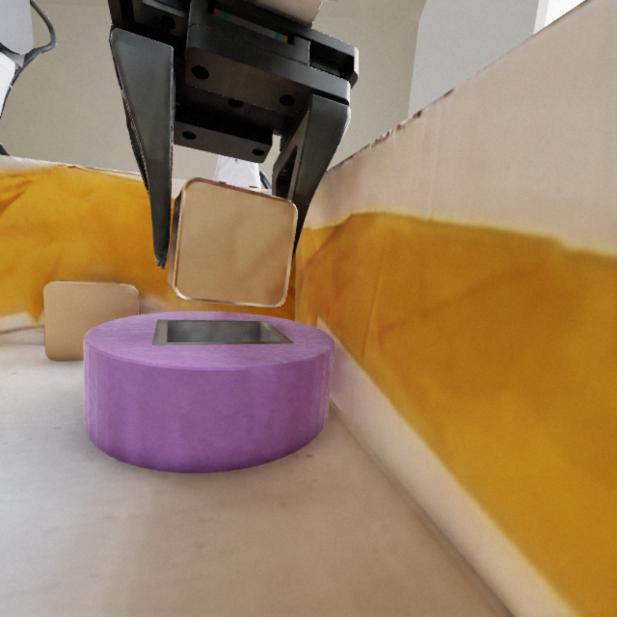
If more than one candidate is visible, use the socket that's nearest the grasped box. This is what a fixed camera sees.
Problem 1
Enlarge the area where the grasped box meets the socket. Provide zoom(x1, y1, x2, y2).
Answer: zoom(50, 120, 320, 390)
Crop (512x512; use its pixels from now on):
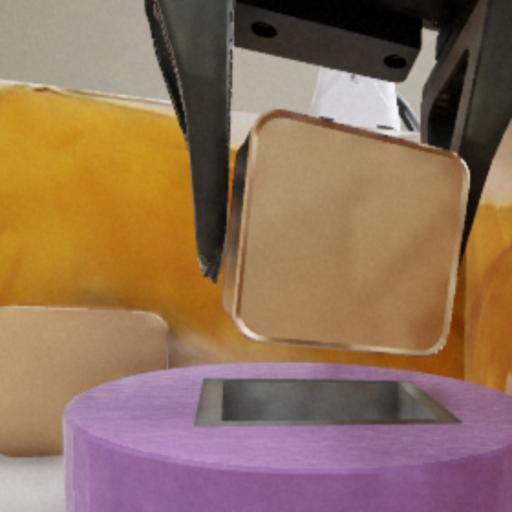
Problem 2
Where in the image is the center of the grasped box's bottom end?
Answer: (327, 340)
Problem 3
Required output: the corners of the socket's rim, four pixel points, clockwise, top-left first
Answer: (223, 381), (398, 383), (440, 418), (219, 421)
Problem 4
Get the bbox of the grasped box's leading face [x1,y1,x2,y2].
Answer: [228, 322, 438, 361]
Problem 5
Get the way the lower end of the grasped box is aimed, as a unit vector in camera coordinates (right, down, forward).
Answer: [-0.14, 0.98, 0.11]
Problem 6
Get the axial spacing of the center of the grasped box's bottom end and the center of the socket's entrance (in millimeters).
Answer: 15.3
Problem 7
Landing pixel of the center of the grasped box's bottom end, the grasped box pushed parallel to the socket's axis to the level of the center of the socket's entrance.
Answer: (324, 402)
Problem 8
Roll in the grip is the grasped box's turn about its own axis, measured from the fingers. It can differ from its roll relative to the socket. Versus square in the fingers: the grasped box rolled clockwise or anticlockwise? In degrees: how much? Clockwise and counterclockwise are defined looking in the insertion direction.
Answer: 4° anticlockwise
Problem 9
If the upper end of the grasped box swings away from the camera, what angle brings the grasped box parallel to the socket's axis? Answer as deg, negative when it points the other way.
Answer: -1
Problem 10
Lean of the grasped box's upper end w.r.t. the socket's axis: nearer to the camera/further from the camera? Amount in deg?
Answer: 1° further
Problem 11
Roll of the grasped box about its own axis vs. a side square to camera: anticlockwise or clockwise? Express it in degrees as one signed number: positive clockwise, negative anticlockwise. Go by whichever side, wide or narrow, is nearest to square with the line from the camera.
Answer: -12
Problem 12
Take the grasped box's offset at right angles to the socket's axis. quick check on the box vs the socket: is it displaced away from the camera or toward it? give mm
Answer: toward the camera, 4.0 mm
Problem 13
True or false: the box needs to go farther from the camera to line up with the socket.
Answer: True
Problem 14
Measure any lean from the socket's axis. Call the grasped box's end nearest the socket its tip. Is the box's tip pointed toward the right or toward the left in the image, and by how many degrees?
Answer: Toward the left, 4°
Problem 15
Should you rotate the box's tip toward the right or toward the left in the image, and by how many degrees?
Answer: Toward the right, 4°
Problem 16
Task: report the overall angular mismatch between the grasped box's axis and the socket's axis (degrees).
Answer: 4
